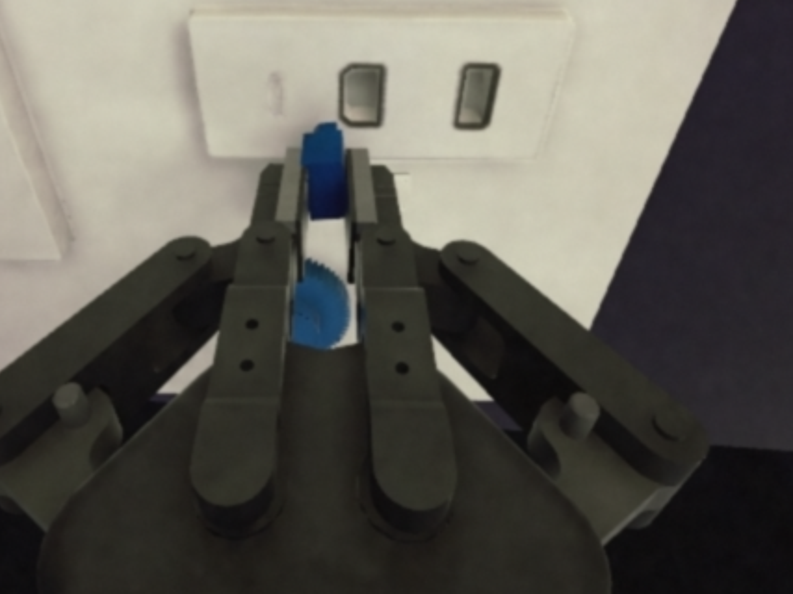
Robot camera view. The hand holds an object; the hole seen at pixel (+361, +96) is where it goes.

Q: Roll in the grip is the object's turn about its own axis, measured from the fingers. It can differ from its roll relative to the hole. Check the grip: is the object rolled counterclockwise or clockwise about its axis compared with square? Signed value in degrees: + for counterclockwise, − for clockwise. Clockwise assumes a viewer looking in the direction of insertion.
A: +7
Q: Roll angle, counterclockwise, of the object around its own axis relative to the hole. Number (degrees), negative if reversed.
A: +7
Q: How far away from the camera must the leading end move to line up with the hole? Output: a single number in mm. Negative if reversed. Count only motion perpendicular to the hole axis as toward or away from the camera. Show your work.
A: Leading end at (327, 144), hole at (361, 96)
Gap along the axis ≈ 7.9 mm
Pushed straight in, it lands at (328, 132)
Its miss has a component of 34.7 px farther from the camera
Scale that way ≈ 2.64 px/mm
Offset = 34.7 / 2.64 = 13.1 mm
Final answer: -13.1
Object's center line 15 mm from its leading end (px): (326, 170)
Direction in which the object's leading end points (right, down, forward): [0.04, -0.61, 0.79]
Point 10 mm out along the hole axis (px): (362, 111)
